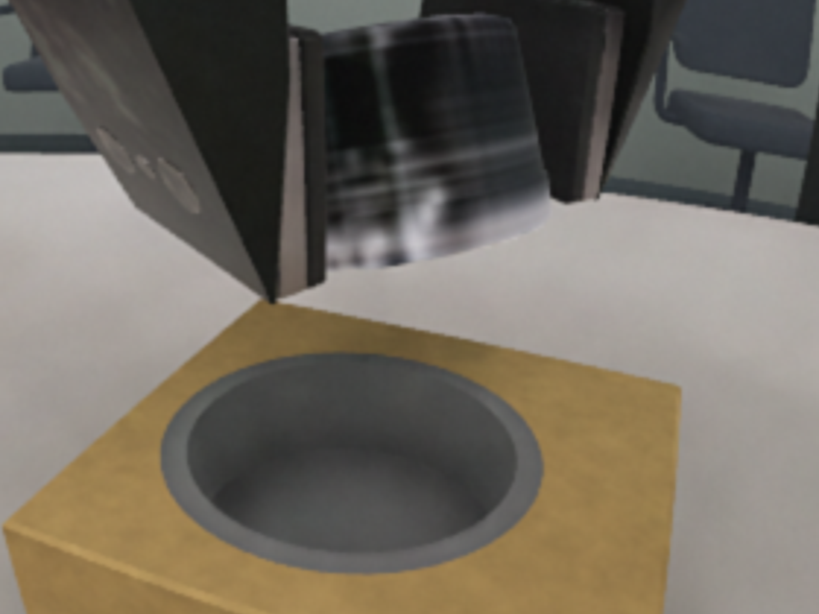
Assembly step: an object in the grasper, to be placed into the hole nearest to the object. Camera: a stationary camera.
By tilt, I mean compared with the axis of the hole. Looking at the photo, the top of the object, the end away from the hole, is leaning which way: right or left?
left

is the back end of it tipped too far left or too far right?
left

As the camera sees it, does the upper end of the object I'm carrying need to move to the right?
Yes

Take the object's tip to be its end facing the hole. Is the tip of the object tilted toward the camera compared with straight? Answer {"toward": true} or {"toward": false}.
{"toward": true}

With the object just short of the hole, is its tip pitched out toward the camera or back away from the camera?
Out toward the camera

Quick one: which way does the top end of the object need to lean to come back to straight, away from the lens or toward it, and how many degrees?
Toward the lens, 11°

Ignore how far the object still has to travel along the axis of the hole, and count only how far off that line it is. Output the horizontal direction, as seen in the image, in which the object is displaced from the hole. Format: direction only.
right

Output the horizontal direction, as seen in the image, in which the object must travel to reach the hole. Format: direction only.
left

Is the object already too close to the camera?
No

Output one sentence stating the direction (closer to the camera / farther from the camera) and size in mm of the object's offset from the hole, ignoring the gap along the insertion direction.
The object is 11.3 mm farther from the camera.

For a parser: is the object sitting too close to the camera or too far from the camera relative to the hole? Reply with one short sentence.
It is too far from the camera.
